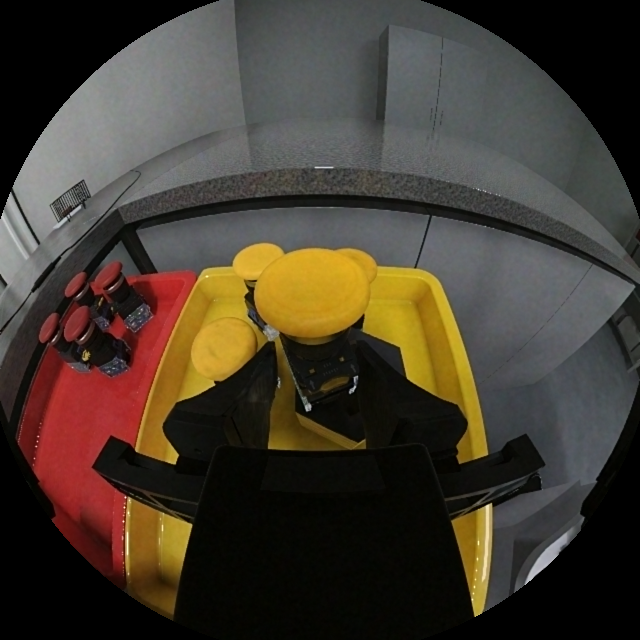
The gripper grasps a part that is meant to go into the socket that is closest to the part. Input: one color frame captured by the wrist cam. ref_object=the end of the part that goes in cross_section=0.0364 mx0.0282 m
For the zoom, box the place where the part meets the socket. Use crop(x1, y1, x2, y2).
crop(190, 260, 410, 480)
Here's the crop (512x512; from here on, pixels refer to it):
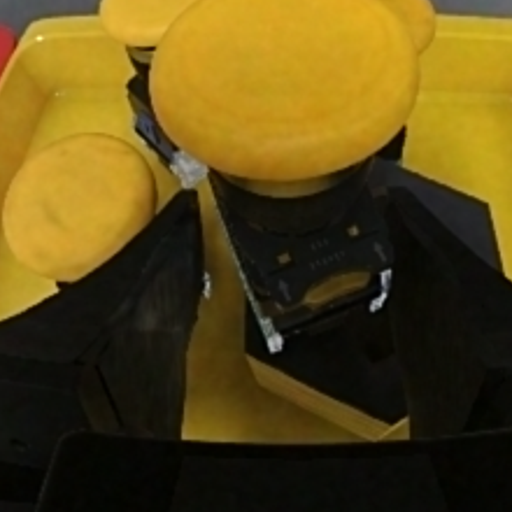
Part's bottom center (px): (301, 274)
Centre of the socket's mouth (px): (378, 273)
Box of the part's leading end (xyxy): [226, 204, 381, 353]
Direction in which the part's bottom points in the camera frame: [0.03, 0.62, 0.79]
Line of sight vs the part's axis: 23.8°
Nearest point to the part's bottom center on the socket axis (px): (380, 267)
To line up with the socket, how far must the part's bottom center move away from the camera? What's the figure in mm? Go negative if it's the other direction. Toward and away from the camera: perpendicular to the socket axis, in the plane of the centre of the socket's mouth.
4
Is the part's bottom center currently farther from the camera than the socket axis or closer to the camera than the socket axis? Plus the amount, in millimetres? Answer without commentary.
4 mm closer
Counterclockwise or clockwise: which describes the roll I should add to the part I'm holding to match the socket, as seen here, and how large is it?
Counterclockwise, 8.7°.
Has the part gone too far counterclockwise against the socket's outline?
No
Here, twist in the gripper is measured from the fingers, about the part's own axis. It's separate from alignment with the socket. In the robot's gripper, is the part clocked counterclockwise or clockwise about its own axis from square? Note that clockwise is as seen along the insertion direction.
Counterclockwise
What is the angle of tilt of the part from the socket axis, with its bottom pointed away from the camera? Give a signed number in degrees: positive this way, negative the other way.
-0.4
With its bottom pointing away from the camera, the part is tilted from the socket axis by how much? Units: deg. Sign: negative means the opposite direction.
-0.4
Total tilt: 1.2°
